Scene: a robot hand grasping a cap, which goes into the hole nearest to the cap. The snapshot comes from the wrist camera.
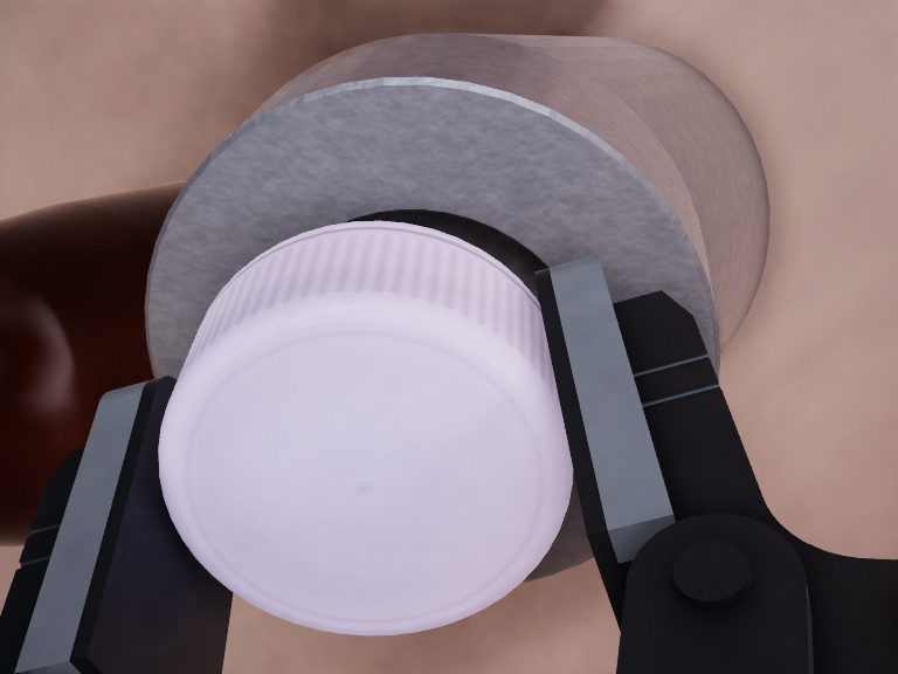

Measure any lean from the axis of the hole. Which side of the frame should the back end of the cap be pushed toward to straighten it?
Left

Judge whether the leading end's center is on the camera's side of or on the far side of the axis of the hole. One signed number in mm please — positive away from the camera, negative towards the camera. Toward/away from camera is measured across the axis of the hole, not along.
-4.9

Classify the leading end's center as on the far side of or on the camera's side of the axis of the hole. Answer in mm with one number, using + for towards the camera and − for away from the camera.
4.9

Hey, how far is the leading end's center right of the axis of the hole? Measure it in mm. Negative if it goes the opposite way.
-3.9

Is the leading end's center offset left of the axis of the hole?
yes

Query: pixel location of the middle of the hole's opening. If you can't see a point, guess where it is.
(422, 367)

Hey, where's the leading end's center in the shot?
(380, 388)

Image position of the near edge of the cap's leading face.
(435, 224)

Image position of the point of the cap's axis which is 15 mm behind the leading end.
(371, 466)

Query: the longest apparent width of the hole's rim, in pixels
337 px

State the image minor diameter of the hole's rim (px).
289 px

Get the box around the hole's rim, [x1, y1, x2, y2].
[259, 209, 591, 503]

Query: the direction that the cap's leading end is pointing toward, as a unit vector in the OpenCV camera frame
[0.00, -0.48, 0.88]

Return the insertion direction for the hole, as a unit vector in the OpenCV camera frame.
[0.14, -0.46, 0.87]

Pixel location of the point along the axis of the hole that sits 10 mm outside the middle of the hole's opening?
(409, 408)

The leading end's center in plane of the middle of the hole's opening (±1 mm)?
no

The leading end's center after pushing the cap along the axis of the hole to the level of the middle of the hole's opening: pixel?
(404, 324)

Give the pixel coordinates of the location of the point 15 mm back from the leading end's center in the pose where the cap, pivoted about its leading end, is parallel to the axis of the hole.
(351, 464)

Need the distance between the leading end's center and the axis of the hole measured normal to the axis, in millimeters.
6.3 mm

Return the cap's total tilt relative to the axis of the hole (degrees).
8°
